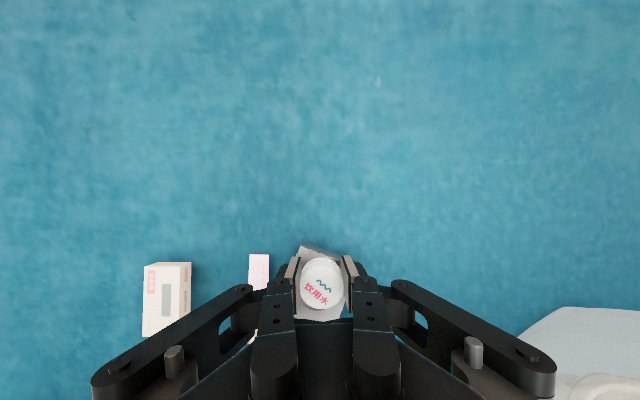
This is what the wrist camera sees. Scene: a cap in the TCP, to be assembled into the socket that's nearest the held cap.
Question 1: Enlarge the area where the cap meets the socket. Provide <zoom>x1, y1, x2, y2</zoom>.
<zoom>260, 210, 370, 320</zoom>
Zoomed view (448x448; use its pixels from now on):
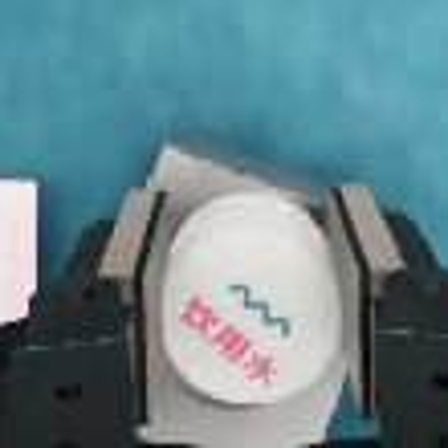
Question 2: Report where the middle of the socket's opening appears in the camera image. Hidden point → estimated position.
(230, 322)
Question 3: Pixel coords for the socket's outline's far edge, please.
(223, 410)
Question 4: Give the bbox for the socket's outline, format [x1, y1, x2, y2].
[144, 235, 316, 410]
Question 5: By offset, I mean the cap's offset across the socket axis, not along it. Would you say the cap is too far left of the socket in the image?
No
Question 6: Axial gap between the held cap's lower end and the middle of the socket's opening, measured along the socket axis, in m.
0.0043 m
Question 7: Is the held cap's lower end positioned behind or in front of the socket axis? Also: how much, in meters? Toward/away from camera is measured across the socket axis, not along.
In front, 0.0105 m
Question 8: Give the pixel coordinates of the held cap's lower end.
(249, 274)
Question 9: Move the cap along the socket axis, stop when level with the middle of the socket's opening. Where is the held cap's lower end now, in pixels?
(250, 267)
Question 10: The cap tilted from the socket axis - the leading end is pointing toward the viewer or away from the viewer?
Toward
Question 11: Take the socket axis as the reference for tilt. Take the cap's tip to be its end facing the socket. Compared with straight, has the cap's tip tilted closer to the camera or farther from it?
Closer to the camera.
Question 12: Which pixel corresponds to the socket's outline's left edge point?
(144, 314)
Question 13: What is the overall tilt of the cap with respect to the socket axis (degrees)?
8°
